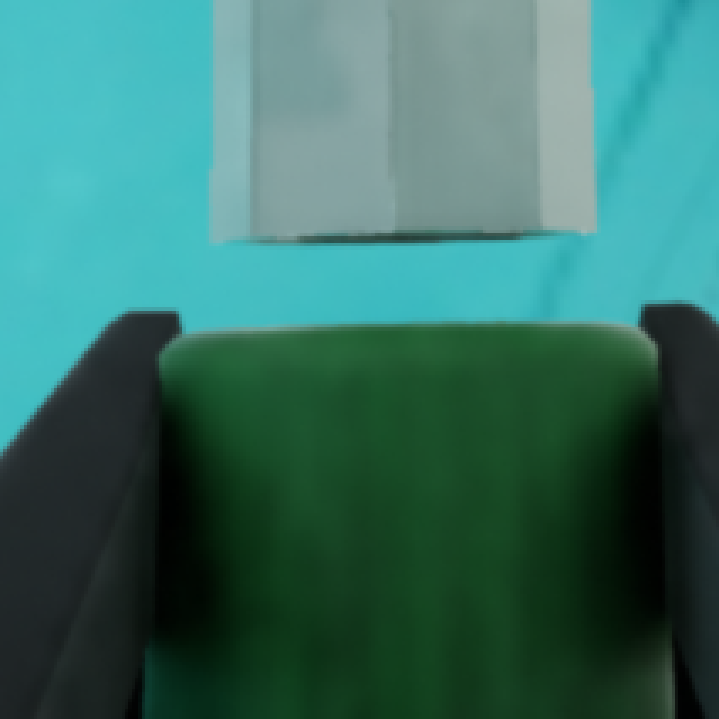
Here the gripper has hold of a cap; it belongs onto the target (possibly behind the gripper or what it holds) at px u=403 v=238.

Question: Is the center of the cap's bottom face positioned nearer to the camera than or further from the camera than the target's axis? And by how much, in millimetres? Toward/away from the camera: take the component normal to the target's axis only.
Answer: Unclear from this view: somewhere between 5.0 mm nearer and 15.0 mm further. A closer look or another angle would help.
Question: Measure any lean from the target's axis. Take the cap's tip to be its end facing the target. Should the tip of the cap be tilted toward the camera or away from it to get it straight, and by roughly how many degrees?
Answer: Toward the camera, 2°
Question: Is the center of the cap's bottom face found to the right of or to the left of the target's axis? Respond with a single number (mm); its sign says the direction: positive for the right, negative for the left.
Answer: +0.2
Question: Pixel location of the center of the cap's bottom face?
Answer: [408, 328]
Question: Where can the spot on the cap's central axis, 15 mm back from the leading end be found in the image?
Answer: [409, 687]
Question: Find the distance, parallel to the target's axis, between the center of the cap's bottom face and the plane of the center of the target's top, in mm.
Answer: 4.0 mm
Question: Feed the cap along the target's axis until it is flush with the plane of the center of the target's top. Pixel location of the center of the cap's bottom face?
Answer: [407, 236]
